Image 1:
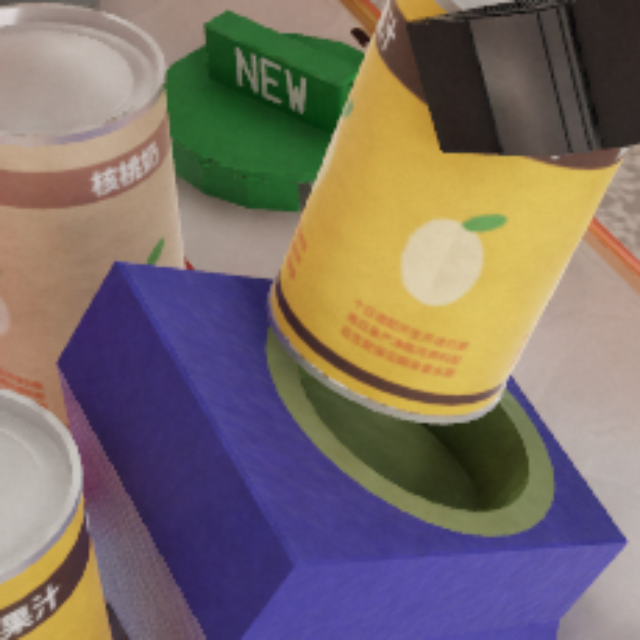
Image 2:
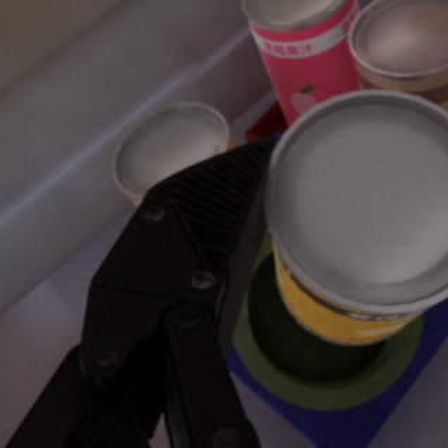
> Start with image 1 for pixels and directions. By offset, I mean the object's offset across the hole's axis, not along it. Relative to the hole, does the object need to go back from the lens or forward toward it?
Forward toward the lens, 9.5 mm.
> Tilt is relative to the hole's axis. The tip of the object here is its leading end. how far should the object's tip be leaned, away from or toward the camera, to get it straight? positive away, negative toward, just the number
-3°
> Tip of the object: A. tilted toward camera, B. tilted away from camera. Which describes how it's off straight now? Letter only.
B
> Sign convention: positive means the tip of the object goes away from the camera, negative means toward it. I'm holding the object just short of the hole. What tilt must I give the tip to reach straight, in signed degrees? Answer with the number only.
-3
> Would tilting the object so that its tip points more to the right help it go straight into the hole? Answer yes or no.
no
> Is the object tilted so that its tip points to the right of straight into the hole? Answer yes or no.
yes
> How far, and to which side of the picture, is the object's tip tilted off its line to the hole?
9° to the right
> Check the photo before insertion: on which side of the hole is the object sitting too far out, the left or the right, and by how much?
The left, 15.6 mm
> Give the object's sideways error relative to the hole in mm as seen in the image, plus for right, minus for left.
-15.6 mm
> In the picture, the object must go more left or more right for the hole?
More right
